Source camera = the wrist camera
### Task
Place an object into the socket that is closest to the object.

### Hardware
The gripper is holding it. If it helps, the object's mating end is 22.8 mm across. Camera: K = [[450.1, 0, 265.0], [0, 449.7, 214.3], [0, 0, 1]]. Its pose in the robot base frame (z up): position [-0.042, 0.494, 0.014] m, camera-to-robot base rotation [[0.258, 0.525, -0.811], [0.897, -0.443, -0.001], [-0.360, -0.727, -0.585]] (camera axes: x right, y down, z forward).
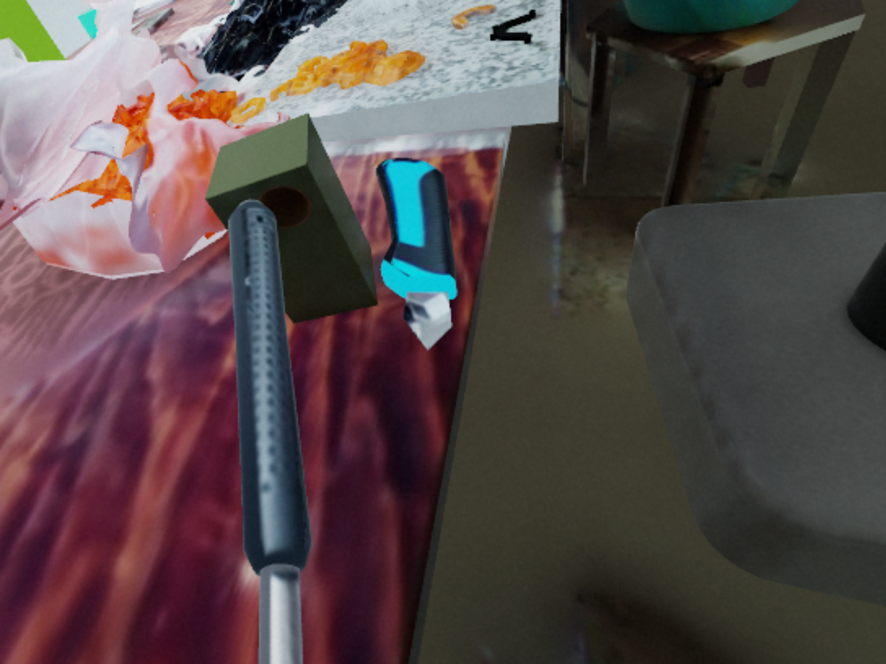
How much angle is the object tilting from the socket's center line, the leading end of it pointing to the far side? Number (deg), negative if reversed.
4
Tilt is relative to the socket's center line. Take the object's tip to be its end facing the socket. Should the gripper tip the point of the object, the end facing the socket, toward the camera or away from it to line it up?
Toward the camera
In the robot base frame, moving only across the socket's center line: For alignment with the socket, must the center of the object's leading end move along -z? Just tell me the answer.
Yes
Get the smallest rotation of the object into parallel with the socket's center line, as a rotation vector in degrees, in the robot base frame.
[0, 0, -8]
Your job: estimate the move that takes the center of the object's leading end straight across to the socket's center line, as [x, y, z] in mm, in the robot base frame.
[5.4, 13.9, -5.5]
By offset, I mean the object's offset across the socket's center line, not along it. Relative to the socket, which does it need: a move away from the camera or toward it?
toward
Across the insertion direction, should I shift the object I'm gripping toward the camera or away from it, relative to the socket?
I should shift it toward the camera.
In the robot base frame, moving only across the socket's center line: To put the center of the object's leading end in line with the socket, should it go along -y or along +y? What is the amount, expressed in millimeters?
14 mm +y
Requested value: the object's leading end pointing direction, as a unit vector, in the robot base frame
[-0.97, 0.23, -0.01]
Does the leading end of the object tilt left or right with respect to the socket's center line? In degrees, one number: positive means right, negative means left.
-7
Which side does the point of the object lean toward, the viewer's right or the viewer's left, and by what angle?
The viewer's left, 7°
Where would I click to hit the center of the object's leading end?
[251, 210]
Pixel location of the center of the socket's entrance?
[283, 207]
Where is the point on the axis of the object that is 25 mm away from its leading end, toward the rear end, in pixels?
[252, 243]
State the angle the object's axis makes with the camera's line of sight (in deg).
37
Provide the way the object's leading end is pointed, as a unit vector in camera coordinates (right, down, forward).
[-0.05, -0.61, 0.79]
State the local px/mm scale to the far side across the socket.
1.5
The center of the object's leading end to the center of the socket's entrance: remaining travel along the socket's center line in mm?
3 mm
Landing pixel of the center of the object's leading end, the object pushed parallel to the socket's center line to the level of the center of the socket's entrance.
[252, 206]
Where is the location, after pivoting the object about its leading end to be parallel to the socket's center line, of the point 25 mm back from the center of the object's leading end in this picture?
[245, 246]
